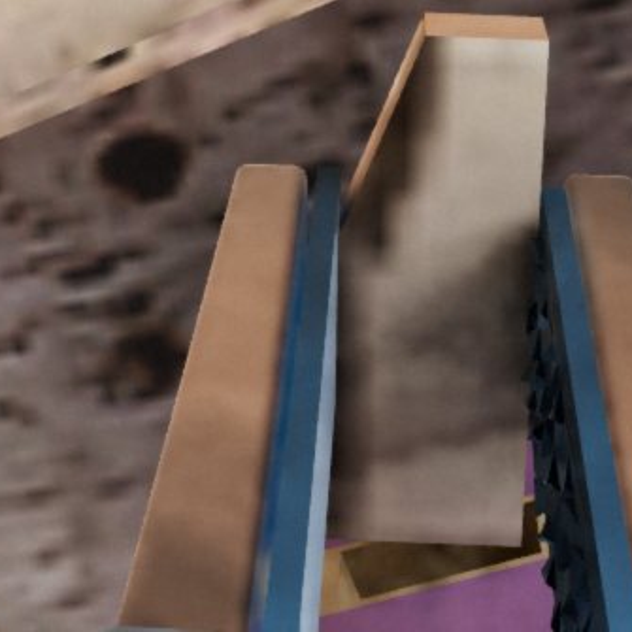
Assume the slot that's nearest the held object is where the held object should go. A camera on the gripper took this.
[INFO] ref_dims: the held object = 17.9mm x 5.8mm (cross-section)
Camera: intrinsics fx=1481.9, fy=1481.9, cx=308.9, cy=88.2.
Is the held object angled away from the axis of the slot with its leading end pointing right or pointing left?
Left

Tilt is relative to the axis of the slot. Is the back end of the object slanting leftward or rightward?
It slants rightward.
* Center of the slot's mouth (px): [437, 552]

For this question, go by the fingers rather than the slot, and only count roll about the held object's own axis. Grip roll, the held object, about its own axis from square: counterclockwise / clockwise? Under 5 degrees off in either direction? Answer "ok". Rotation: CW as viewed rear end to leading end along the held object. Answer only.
ok
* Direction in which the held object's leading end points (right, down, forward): [0.00, 0.93, 0.37]

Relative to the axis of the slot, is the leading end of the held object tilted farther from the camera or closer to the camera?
Farther

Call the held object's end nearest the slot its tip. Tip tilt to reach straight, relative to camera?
5° toward the camera.
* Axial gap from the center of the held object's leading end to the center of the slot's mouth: 3.5 mm
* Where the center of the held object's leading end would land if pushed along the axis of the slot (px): [434, 552]
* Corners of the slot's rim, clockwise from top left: [340, 551], [534, 500], [541, 552], [337, 605]
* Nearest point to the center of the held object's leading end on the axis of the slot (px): [425, 522]
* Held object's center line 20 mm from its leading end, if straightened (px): [350, 347]
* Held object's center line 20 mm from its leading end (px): [429, 337]

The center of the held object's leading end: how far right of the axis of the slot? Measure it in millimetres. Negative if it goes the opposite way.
-0.3
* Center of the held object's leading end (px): [422, 523]
